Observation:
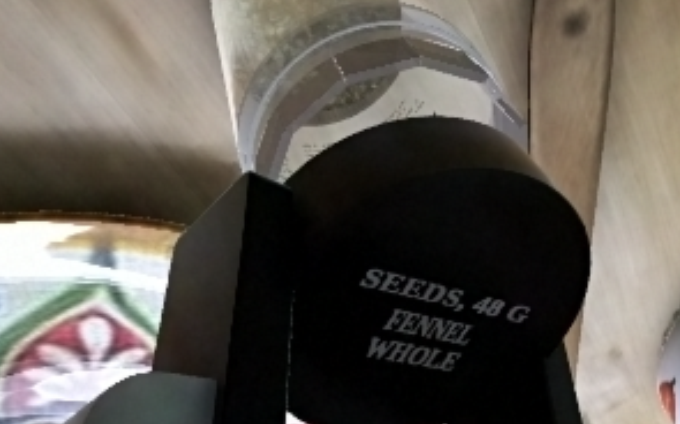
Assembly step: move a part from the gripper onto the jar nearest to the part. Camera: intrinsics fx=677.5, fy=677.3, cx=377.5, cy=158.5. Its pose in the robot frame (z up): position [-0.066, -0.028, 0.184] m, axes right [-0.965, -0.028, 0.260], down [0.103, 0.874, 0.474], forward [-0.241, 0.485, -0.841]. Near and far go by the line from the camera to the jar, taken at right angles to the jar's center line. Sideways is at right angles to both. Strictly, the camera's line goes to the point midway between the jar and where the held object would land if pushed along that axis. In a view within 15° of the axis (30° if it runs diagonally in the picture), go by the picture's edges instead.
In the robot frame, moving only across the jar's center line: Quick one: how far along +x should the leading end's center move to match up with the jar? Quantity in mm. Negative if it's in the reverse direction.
-1.1
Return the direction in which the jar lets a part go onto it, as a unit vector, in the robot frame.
[0.00, 0.00, -1.00]
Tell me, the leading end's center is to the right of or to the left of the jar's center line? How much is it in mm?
left, 4.7 mm
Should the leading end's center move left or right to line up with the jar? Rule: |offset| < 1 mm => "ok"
right
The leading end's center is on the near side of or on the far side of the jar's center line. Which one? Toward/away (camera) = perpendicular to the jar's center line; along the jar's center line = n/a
far side
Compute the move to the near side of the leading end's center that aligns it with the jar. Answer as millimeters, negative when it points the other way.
+7.5
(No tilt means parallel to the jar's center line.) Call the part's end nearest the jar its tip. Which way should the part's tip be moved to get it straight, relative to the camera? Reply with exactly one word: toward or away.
away
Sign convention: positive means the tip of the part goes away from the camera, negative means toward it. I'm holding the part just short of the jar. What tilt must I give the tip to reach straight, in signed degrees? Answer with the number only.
3
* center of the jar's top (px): (403, 190)
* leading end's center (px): (402, 257)
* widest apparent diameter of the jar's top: 277 px
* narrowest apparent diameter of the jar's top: 224 px
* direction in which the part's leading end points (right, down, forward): [-0.29, -0.51, 0.81]
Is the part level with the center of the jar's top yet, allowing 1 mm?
no
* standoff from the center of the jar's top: 4.6 mm
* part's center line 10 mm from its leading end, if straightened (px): (424, 301)
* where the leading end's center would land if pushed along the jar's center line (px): (394, 239)
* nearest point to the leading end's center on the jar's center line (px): (412, 206)
